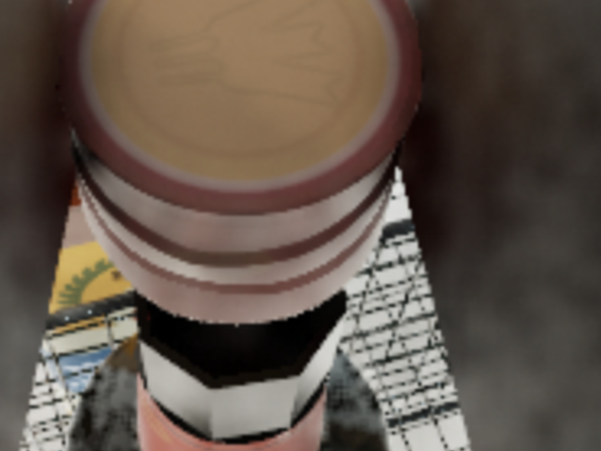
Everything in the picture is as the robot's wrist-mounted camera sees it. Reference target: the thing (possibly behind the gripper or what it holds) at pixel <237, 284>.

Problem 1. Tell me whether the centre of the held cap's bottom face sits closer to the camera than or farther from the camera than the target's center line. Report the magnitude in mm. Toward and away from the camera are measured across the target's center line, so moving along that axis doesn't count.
Farther, 2.5 mm

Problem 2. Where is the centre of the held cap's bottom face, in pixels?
(236, 190)

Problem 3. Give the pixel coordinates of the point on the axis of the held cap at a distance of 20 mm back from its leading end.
(238, 80)

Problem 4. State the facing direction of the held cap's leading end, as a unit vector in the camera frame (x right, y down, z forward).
[-0.01, 0.44, 0.90]

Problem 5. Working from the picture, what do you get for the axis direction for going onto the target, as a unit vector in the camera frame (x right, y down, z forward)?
[-0.02, 0.45, 0.89]

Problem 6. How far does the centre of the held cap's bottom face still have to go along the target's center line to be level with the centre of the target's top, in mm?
18.3 mm

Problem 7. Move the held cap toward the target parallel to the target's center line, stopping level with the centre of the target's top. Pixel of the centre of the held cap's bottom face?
(233, 265)

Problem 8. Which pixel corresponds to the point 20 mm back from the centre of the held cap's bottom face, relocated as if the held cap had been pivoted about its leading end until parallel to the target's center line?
(239, 78)

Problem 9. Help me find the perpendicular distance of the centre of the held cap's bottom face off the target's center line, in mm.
2.6 mm
